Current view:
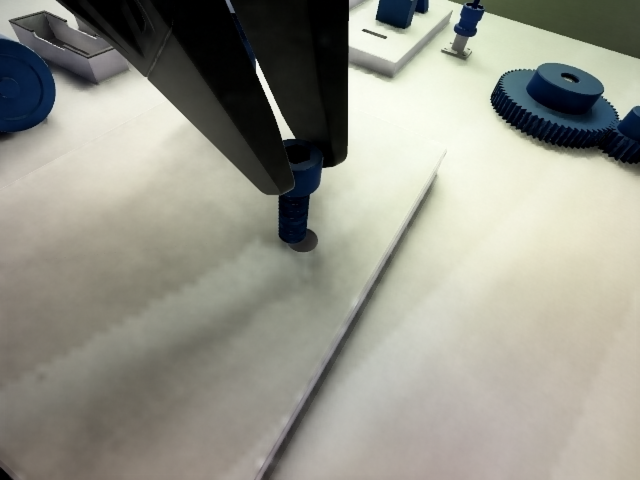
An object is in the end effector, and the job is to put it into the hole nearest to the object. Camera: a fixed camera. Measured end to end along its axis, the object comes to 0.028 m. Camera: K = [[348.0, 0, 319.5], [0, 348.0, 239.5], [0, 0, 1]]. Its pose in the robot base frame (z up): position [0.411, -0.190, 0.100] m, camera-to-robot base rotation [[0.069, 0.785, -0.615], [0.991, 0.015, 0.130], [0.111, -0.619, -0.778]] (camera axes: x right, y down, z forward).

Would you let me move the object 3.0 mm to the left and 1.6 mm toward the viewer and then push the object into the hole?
No. That move goes the wrong way. Shift the object 3.0 mm to the right and 1.6 mm toward the viewer. Then guide it straight in.

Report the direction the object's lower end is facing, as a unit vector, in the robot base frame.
[0.03, 0.02, -1.00]

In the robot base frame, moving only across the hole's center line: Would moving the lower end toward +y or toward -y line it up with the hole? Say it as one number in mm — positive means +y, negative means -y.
+2.9

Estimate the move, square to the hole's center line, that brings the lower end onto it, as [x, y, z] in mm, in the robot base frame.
[1.9, 2.9, 0.0]

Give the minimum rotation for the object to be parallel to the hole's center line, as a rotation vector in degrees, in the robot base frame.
[-1, 2, 0]

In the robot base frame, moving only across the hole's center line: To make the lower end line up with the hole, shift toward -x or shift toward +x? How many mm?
1.9 mm +x

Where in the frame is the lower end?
(292, 233)

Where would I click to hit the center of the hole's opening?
(302, 239)

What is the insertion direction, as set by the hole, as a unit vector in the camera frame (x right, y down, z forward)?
[-0.11, 0.62, 0.78]

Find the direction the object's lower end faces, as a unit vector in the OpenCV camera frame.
[-0.09, 0.64, 0.76]

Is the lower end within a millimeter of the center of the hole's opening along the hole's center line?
Yes

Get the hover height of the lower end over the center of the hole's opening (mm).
0.2

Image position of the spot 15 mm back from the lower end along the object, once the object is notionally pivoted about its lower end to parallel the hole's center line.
(295, 197)

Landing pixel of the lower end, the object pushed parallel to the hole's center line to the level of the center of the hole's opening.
(292, 234)

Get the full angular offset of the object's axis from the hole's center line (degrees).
2
